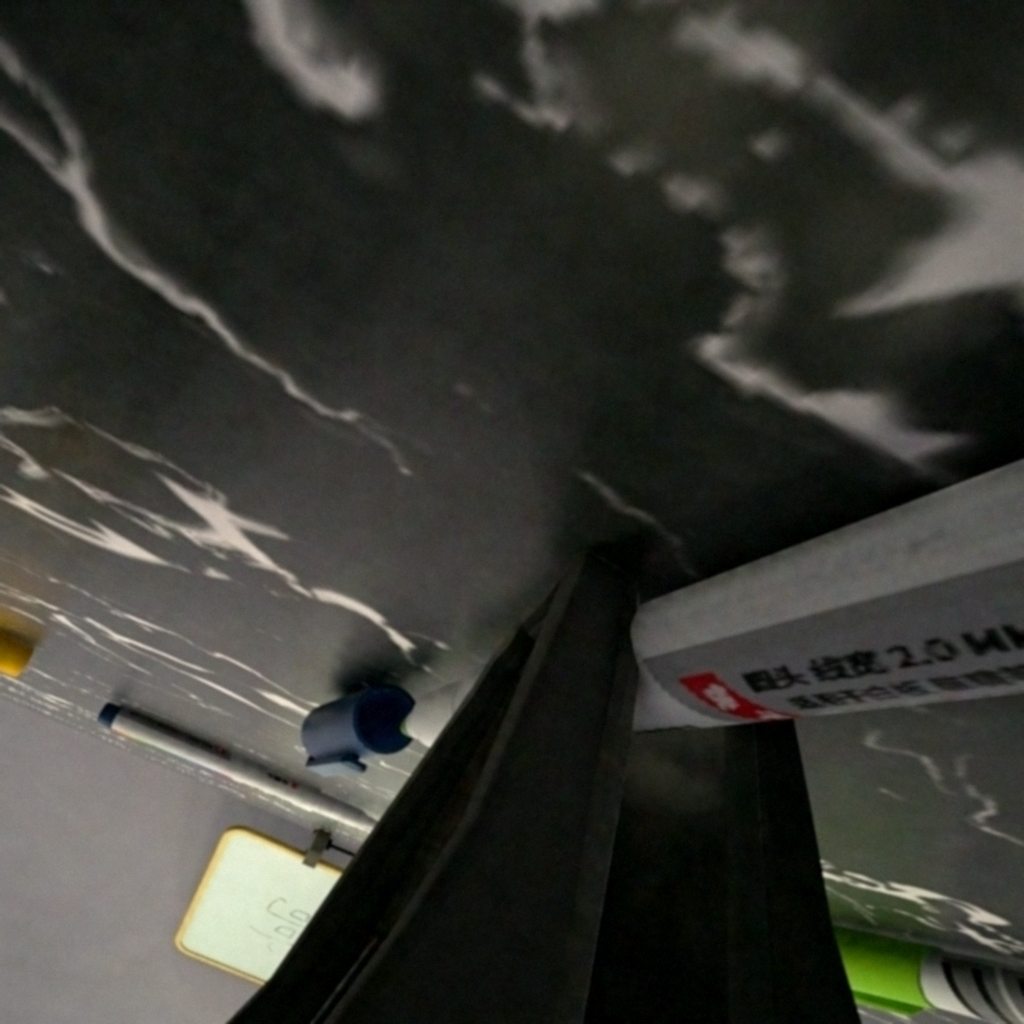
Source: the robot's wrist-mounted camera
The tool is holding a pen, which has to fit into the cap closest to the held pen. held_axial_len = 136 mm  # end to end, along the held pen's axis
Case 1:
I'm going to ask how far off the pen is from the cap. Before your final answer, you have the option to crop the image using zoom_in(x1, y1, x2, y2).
zoom_in(320, 630, 490, 800)
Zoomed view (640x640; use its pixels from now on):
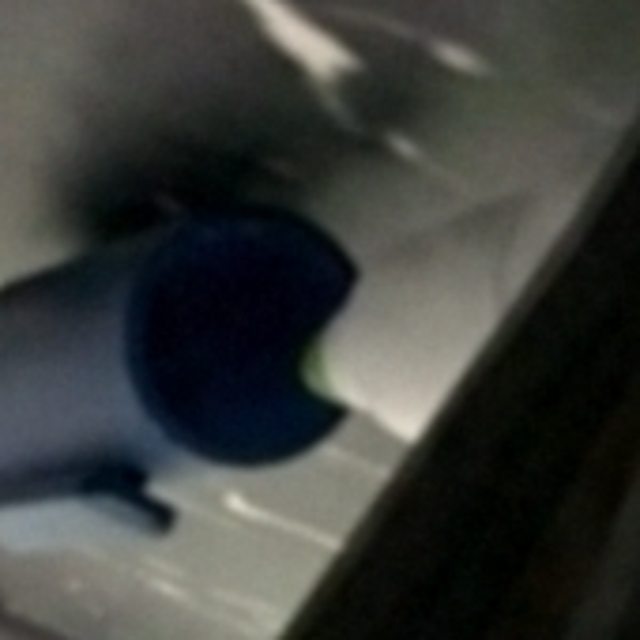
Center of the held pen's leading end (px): (317, 368)
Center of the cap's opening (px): (252, 334)
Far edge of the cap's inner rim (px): (358, 309)
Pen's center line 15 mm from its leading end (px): (432, 340)
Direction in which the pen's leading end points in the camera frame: [-0.39, 0.29, 0.87]
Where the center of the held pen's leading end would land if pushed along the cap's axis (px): (302, 371)
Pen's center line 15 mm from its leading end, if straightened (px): (436, 342)
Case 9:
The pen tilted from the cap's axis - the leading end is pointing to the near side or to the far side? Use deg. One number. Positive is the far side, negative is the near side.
1
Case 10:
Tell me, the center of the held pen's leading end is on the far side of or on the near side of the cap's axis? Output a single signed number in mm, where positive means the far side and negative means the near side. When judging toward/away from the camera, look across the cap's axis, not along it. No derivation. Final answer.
1.8
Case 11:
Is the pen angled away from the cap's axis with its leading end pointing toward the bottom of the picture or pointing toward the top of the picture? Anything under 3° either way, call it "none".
none
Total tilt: 1°
